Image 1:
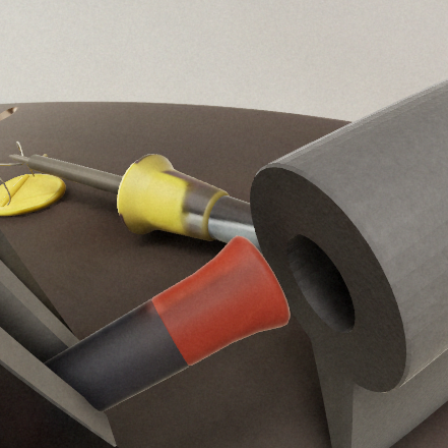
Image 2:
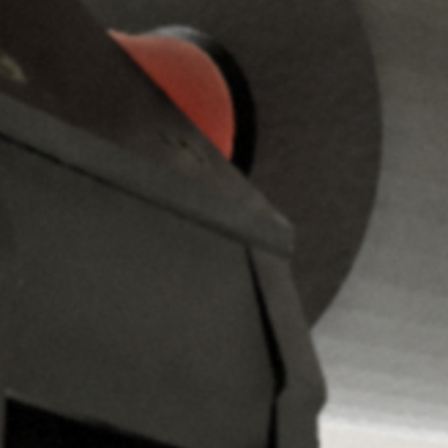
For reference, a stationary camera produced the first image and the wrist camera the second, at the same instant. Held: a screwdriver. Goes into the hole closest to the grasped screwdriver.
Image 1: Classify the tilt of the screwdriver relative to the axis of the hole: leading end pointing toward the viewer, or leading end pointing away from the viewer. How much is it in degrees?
Toward, 5.2 degrees
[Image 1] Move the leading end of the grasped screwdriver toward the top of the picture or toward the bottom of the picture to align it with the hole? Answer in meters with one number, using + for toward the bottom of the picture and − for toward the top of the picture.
0.006
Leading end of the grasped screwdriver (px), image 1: [264, 278]
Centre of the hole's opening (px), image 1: [319, 284]
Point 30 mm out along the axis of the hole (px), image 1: [161, 378]
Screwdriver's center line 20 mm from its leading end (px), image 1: [156, 340]
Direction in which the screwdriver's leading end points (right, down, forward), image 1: [0.87, -0.49, -0.04]
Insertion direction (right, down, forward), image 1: [0.87, -0.49, 0.05]
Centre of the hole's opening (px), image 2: [165, 135]
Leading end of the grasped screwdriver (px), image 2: [154, 138]
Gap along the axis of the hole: 0.008 m
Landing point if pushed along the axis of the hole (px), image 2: [215, 154]
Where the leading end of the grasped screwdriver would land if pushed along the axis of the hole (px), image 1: [303, 255]
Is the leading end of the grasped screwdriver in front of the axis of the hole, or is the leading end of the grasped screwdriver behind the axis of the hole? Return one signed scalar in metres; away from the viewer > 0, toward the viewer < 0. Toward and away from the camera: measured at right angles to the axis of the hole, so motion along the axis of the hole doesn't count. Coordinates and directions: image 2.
-0.006
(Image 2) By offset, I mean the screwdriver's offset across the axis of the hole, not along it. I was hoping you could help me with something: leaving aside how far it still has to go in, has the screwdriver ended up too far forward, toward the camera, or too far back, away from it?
forward
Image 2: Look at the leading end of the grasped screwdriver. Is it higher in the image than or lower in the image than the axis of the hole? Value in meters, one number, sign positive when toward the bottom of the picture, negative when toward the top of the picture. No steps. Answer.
0.000
